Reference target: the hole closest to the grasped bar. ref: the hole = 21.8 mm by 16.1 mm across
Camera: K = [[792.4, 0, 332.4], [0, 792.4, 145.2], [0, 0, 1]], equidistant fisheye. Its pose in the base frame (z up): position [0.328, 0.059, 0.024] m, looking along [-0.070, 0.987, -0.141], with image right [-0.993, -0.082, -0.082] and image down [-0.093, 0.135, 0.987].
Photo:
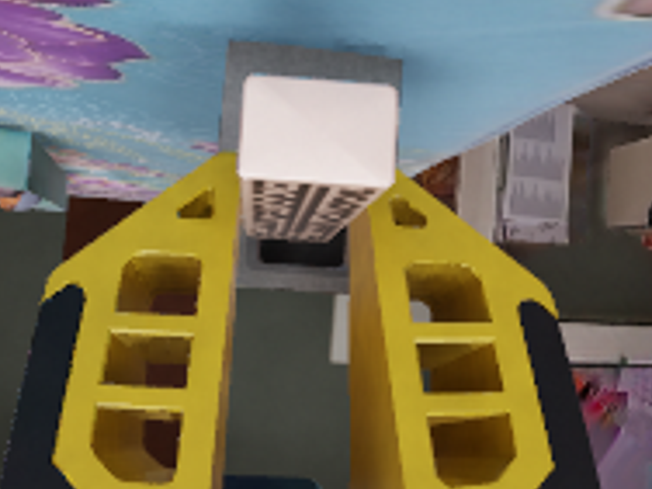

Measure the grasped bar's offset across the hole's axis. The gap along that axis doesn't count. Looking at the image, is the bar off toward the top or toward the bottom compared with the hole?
It's off toward the top of the image.
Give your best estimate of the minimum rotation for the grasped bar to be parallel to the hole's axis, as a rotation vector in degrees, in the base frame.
[-4, 0, 2]
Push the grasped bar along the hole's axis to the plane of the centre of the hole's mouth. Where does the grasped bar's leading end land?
[288, 212]
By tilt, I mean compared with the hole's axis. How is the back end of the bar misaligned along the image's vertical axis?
Tilted up
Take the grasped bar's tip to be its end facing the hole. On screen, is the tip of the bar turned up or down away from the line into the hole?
down
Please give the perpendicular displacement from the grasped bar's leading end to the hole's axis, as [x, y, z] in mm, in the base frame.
[-4.7, -0.1, 3.7]
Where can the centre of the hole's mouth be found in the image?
[307, 230]
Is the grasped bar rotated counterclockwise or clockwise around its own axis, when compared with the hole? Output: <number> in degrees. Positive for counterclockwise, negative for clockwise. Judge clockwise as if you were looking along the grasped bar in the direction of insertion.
1
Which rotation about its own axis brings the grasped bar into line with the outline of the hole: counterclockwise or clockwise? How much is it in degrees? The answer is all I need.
1 degree clockwise
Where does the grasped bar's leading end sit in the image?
[288, 210]
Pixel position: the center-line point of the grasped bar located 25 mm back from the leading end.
[293, 195]
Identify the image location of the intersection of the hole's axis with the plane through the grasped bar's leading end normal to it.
[308, 229]
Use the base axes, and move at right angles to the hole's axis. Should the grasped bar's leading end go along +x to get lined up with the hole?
No
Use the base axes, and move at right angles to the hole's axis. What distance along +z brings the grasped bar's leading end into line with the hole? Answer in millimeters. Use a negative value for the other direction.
4
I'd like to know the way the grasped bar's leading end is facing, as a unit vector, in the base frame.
[0.01, 1.00, 0.06]
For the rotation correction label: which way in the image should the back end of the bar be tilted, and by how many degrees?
Left, 2°
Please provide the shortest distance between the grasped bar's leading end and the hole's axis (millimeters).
6
